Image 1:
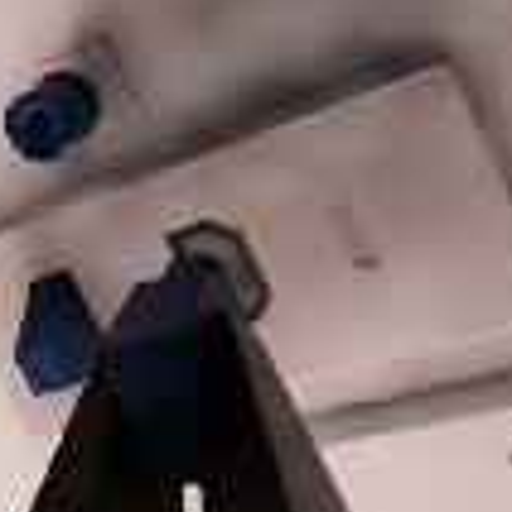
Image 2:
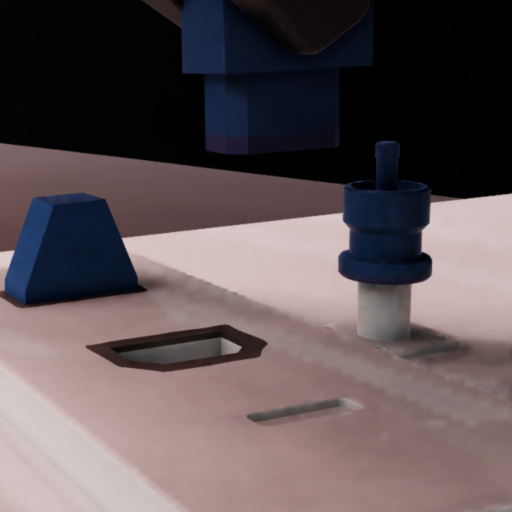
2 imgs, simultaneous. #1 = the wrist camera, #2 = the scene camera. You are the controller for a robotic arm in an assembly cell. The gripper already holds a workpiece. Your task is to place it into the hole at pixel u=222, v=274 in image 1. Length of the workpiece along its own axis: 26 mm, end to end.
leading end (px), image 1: (212, 299)
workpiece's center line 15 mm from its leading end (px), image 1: (190, 358)
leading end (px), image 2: (276, 148)
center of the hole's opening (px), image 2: (183, 348)
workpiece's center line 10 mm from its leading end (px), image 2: (275, 71)
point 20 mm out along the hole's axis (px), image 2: (182, 208)
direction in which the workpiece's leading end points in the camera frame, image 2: [0.05, 0.99, 0.15]
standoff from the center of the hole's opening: 28.4 mm
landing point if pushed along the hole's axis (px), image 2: (274, 356)
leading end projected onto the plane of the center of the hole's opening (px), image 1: (240, 221)

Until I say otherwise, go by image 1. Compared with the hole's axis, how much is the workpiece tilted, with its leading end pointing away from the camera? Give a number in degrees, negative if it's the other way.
-1

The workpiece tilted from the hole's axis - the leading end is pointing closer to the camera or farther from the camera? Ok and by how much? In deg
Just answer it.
1° closer

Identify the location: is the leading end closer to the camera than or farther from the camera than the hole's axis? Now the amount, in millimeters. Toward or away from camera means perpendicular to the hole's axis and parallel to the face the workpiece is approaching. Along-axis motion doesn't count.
12.4 mm closer

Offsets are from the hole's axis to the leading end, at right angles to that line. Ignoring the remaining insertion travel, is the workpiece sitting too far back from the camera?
No.

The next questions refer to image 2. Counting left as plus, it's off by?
-12.2 mm

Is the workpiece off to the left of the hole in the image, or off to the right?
It's off to the right.
